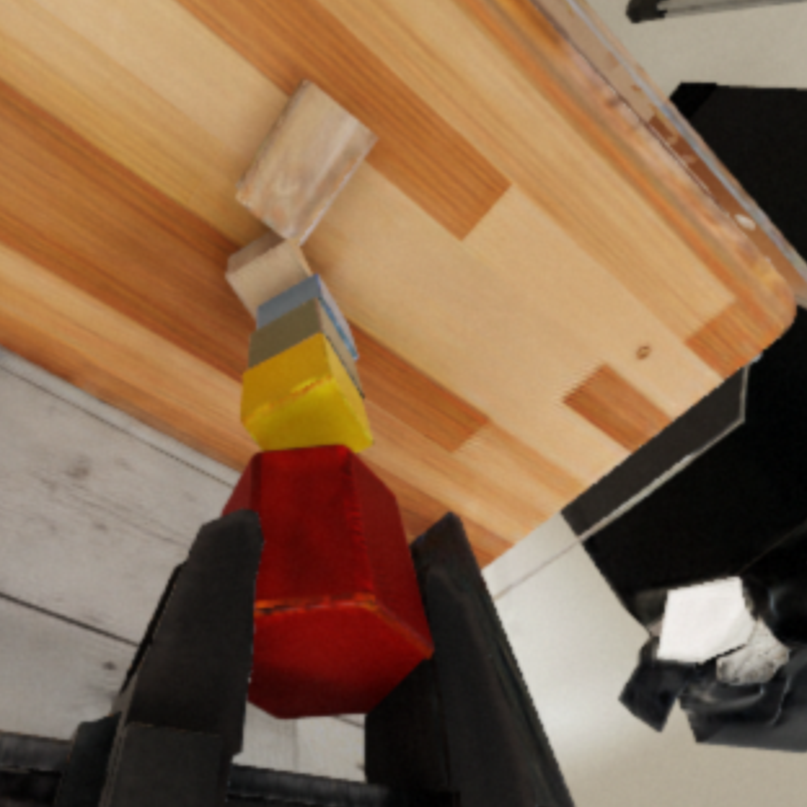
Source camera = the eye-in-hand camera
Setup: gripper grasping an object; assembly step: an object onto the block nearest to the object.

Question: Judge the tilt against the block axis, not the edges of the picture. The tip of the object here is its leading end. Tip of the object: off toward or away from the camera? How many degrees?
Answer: Toward, 3.0°
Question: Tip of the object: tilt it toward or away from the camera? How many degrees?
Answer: Away, 3.0°
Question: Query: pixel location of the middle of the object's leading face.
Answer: (308, 504)
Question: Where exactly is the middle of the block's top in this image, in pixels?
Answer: (308, 434)
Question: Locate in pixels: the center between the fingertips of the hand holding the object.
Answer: (321, 561)
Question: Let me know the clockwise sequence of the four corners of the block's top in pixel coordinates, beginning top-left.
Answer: (238, 422), (331, 374), (375, 446), (287, 487)
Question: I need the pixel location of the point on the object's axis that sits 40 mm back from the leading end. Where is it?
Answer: (318, 664)
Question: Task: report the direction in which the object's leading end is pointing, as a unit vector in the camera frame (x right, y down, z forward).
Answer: [-0.03, -0.56, 0.83]
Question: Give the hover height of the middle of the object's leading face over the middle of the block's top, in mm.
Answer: 26.2 mm
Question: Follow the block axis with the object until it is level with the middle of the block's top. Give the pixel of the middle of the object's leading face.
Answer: (302, 441)
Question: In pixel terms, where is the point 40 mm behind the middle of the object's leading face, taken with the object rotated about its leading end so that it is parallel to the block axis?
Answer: (323, 657)
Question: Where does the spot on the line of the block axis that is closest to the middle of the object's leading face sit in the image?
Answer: (315, 497)
